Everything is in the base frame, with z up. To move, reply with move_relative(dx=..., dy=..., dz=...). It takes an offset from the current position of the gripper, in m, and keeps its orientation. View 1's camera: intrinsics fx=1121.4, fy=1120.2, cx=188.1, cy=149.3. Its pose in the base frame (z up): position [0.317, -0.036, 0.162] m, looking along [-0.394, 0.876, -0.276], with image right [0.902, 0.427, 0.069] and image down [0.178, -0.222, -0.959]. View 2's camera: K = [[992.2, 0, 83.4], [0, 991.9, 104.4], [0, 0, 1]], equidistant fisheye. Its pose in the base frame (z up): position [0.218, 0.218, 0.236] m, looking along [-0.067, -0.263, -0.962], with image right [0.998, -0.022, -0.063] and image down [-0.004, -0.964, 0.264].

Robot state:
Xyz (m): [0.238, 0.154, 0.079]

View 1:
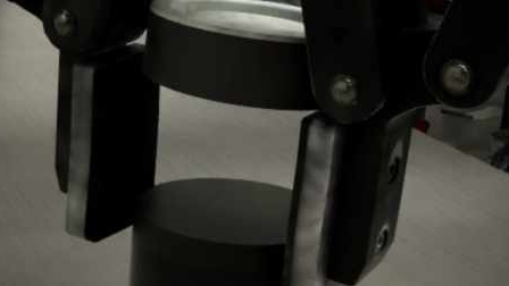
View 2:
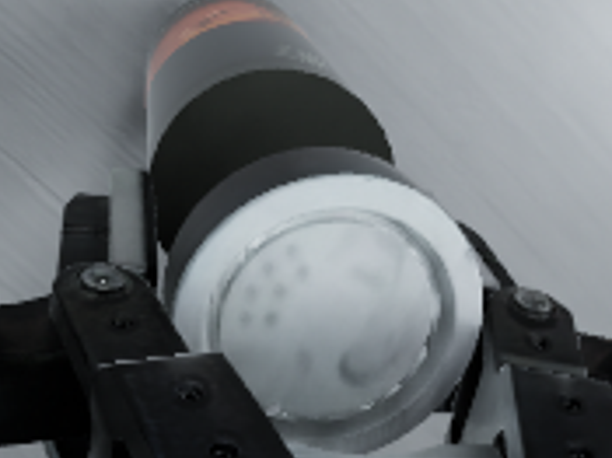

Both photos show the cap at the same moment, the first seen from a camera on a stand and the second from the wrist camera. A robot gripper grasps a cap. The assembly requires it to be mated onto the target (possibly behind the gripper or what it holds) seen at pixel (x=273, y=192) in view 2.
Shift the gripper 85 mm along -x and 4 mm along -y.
move_relative(dx=-0.085, dy=-0.004, dz=0.000)
